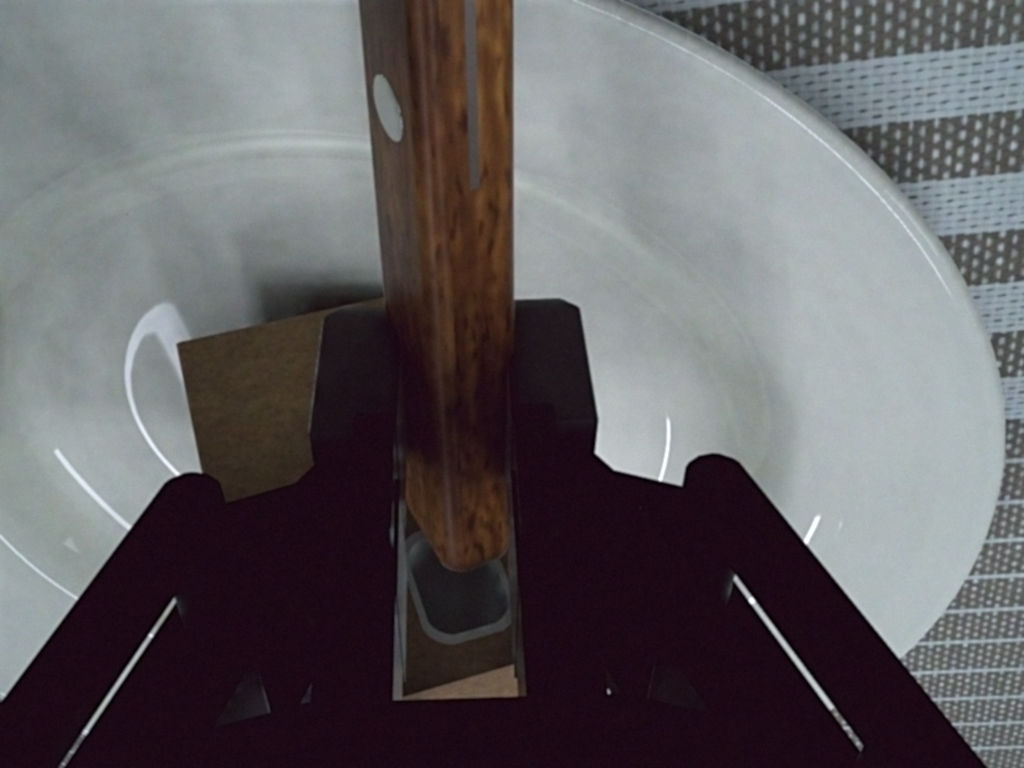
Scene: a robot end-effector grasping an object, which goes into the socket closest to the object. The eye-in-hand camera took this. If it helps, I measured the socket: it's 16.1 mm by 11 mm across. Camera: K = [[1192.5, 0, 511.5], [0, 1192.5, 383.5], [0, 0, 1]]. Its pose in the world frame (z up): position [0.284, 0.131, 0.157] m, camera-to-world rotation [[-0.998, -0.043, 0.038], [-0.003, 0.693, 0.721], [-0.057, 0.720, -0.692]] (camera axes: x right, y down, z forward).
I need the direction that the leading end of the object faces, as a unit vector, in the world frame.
[0.01, 1.00, -0.01]
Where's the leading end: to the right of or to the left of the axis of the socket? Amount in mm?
right, 0.4 mm
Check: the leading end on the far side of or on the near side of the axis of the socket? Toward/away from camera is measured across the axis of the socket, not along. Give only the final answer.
near side
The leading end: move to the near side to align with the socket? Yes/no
no
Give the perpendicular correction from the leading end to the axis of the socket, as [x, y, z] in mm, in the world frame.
[0.6, 0.0, -1.9]
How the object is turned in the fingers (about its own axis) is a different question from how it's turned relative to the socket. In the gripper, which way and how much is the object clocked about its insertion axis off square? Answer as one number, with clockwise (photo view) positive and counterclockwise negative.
-25°
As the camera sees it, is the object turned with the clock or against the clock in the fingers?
against
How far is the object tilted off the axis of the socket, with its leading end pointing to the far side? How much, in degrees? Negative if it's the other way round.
0
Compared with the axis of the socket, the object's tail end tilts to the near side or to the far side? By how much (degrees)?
0°
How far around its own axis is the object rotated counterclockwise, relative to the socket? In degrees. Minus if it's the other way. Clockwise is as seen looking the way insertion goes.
10
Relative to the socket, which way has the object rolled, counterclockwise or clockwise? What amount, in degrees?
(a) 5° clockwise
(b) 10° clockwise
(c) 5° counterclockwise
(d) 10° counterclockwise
d
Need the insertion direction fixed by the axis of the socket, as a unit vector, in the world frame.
[0.00, 1.00, 0.00]
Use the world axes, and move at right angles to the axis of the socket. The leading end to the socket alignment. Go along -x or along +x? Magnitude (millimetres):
+x, 0.6 mm
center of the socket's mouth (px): (457, 579)
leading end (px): (457, 530)
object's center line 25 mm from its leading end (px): (452, 394)
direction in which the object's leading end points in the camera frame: [-0.01, 0.69, 0.73]
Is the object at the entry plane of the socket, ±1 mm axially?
no
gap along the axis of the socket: 13.4 mm
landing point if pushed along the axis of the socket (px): (460, 591)
